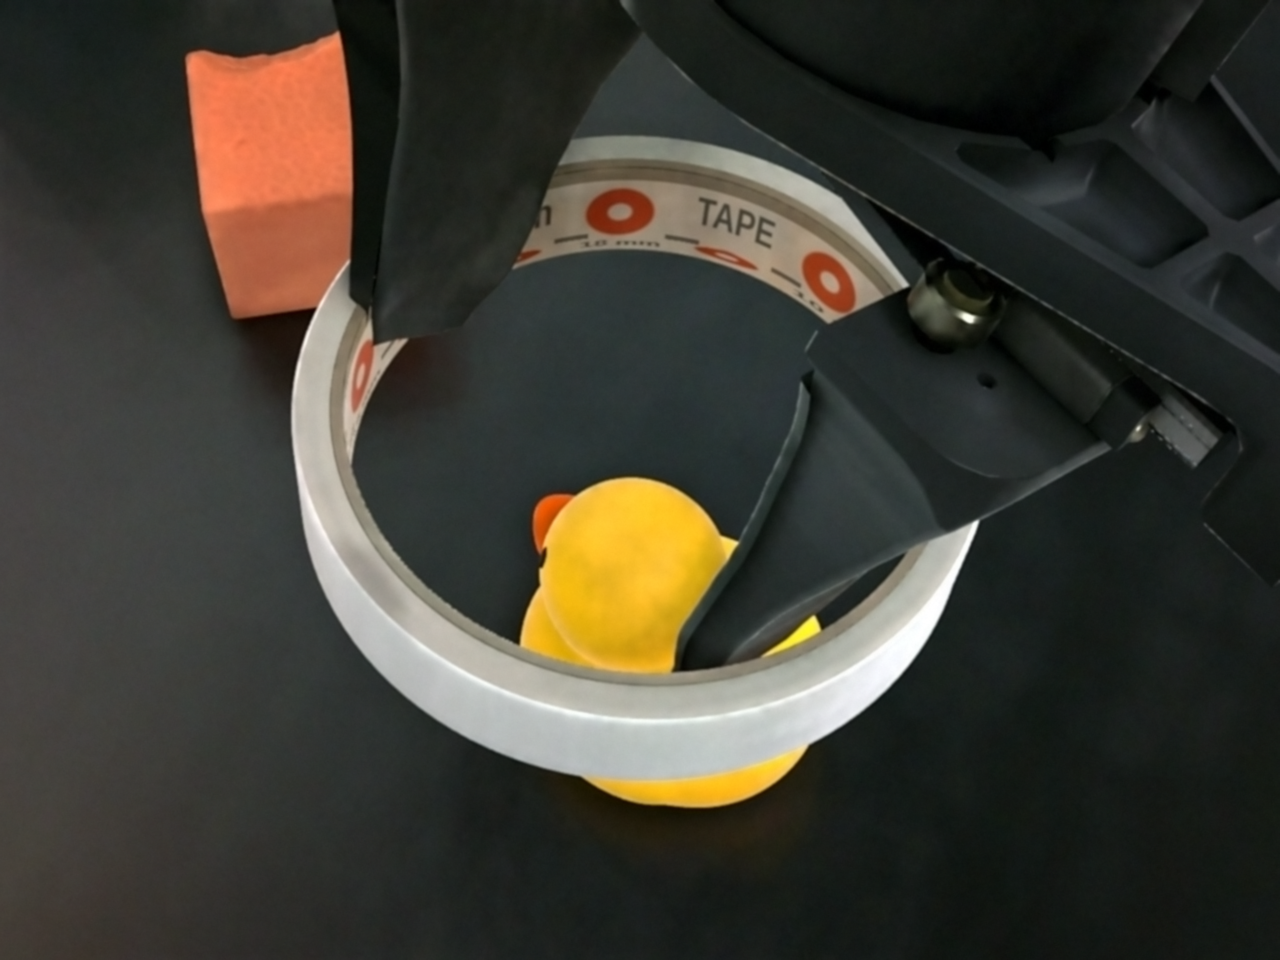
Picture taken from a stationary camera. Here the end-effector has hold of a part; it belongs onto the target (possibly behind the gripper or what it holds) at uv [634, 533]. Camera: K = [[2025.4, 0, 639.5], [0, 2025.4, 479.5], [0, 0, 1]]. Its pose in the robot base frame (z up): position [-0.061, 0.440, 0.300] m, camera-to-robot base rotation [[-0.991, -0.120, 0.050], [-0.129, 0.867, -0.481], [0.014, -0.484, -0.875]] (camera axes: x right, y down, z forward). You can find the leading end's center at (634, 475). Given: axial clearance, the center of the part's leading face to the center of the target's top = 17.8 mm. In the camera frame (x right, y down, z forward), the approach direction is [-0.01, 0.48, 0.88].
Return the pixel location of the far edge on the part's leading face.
(639, 217)

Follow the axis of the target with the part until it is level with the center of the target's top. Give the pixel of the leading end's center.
(633, 536)

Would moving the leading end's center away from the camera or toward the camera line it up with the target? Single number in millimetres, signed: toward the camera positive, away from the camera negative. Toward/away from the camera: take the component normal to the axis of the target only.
-0.4

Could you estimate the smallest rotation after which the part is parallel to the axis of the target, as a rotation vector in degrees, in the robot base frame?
[-4, 3, 0]

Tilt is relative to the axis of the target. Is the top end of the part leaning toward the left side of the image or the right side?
Right side

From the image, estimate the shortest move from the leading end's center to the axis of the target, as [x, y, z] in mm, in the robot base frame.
[-0.1, -0.5, 0.0]

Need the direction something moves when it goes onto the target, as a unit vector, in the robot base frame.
[0.00, 0.00, -1.00]

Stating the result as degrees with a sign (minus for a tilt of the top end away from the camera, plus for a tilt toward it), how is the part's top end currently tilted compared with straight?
-3.3°

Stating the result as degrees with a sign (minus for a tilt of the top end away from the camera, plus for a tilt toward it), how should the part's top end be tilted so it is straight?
+3.3°
